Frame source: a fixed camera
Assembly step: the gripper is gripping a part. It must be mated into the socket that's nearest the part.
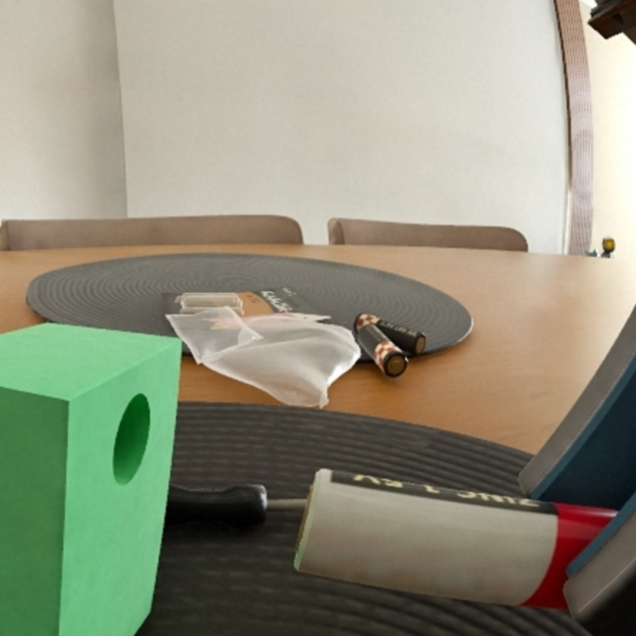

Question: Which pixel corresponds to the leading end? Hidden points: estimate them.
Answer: (302, 518)

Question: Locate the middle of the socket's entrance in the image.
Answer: (132, 440)

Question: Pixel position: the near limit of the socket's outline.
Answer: (116, 434)

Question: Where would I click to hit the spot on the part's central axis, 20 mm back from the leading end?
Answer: (438, 542)

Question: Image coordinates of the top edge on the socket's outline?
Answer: (143, 393)

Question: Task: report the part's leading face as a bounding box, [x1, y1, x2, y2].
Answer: [289, 467, 314, 569]

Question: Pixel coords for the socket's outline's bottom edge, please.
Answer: (121, 486)

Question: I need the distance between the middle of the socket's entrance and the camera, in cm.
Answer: 8.2 cm

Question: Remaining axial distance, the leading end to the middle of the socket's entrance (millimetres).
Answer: 28 mm

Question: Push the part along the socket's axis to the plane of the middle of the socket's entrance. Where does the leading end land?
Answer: (116, 477)

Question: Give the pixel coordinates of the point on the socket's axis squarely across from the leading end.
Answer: (312, 474)

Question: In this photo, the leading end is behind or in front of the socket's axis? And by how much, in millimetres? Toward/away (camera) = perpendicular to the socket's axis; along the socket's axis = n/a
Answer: 3 mm in front

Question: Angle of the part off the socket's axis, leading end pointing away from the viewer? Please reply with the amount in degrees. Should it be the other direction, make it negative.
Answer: -0.4
